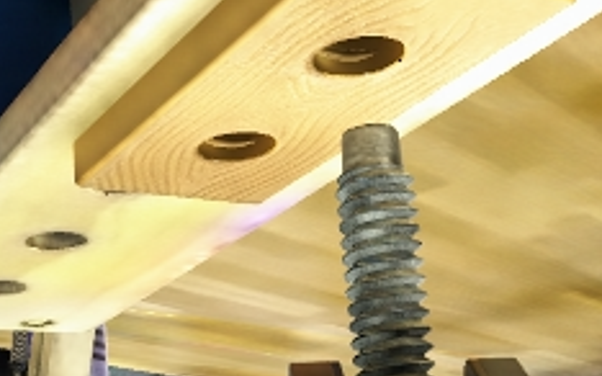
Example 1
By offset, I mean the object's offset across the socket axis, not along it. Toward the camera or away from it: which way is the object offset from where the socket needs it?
Away
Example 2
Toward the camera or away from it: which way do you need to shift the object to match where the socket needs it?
Toward
